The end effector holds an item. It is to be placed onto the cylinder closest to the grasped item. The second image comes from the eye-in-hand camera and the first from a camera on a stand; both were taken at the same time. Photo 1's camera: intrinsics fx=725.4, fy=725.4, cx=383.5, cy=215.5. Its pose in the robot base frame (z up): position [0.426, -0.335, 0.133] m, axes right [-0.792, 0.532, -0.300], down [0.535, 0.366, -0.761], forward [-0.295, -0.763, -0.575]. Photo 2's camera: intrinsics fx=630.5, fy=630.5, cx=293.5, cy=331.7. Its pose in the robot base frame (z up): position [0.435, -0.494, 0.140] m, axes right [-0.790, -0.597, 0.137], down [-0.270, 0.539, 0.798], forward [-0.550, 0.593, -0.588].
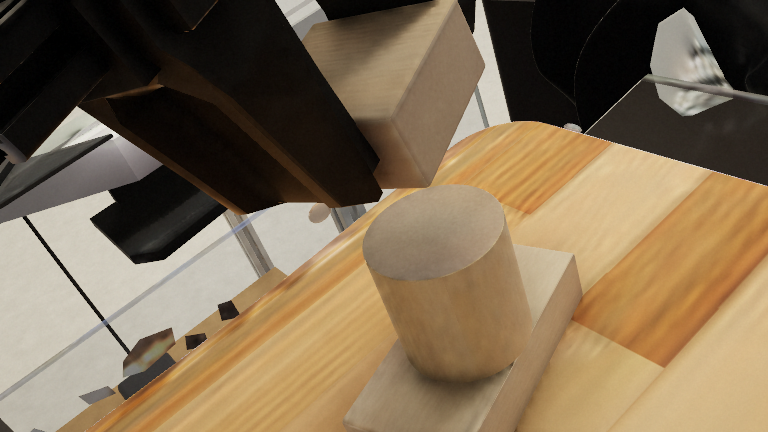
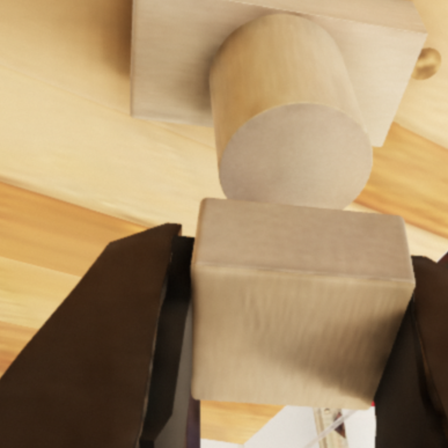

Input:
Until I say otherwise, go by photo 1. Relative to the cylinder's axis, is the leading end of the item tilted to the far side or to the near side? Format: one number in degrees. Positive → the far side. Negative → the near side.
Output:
4
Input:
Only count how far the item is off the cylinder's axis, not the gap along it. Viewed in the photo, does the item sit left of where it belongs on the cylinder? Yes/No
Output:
Yes
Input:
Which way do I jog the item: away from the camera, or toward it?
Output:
away
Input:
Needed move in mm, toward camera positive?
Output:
-3.9 mm
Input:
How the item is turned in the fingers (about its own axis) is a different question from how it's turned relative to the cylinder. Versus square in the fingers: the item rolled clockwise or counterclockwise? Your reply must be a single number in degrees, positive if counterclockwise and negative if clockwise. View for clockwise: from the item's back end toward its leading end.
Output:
0
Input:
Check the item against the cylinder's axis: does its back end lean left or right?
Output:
left
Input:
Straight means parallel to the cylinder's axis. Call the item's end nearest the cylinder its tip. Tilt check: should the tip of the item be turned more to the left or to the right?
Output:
left
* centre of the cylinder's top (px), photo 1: [431, 228]
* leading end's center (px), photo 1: [383, 130]
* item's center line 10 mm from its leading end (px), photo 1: [358, 85]
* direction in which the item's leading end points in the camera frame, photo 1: [0.42, 0.66, 0.62]
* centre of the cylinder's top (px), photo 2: [296, 171]
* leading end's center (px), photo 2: [292, 280]
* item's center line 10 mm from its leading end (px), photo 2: [292, 325]
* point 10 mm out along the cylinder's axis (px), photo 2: [304, 207]
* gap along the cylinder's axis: 26.8 mm
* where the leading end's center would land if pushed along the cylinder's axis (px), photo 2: [272, 173]
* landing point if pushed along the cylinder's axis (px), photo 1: [424, 244]
